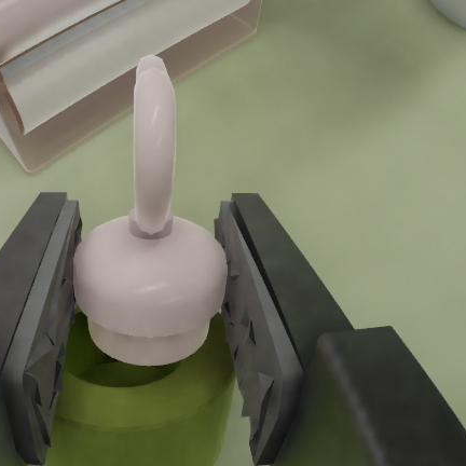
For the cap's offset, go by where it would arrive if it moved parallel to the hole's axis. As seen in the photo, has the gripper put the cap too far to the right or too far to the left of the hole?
It has put it too far to the right.
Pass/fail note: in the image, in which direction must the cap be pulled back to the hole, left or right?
Left
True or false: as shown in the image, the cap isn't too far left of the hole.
True
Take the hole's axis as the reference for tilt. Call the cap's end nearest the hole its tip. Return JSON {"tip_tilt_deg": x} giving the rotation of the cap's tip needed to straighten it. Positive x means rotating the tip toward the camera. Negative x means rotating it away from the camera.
{"tip_tilt_deg": 4}
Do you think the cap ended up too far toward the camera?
Yes
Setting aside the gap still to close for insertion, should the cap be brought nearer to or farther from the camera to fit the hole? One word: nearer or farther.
farther
